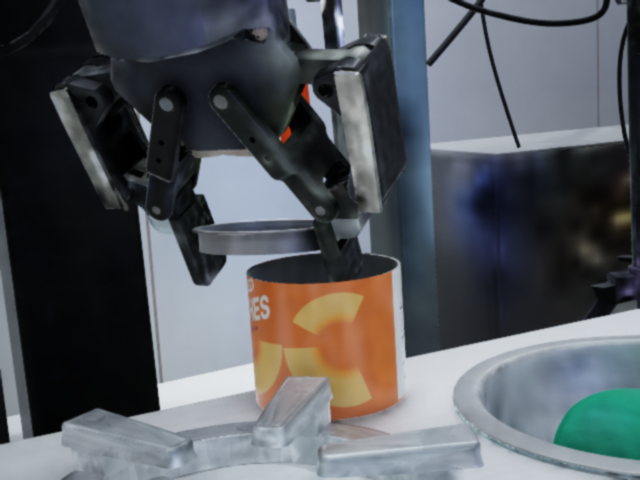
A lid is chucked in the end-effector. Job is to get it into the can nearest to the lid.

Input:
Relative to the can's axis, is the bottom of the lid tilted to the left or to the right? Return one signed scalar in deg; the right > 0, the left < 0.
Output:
-1

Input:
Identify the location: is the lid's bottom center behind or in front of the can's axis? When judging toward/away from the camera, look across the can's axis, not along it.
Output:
Behind

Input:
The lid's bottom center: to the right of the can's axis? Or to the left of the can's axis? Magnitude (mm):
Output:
Left, 22.5 mm

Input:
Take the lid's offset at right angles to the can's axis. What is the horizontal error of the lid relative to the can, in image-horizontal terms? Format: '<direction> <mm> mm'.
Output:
left 22.5 mm

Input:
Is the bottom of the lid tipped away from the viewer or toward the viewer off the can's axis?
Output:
Toward

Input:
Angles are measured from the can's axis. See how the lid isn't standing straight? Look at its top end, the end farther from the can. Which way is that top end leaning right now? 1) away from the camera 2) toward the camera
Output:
1
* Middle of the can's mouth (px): [323, 267]
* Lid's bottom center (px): [269, 247]
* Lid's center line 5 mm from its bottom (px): [268, 236]
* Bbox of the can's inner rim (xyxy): [249, 253, 398, 284]
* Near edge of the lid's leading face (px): [267, 254]
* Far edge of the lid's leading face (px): [270, 241]
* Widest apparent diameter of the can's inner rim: 149 px
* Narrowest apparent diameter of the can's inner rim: 29 px
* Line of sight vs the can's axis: 79 deg
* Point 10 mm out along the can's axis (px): [321, 244]
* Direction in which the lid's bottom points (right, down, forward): [0.04, 0.99, 0.09]
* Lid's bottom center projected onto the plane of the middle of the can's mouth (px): [270, 262]
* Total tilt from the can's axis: 5 deg
